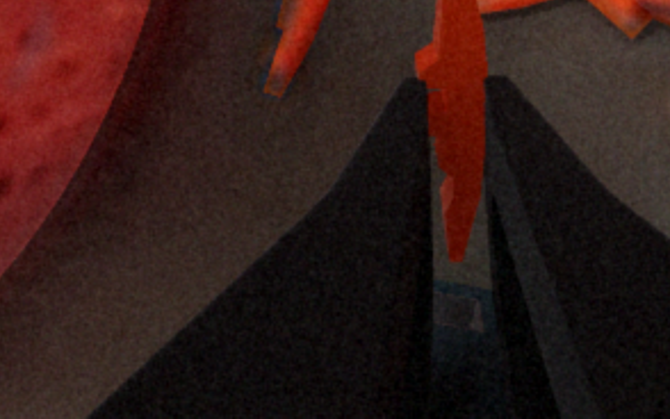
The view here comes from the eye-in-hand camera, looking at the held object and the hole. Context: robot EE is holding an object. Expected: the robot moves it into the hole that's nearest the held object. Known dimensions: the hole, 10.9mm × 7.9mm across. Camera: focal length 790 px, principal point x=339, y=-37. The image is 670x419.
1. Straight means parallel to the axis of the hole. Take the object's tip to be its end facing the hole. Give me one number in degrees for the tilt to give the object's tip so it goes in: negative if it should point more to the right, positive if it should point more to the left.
+8°

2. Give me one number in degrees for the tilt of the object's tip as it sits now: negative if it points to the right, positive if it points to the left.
-8°

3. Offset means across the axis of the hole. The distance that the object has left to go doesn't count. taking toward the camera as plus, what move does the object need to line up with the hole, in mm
-7.2 mm

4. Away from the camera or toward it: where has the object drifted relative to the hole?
Toward it

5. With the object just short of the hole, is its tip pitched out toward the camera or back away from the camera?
Back away from the camera

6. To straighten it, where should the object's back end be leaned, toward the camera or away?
It should be leaned away from the camera.
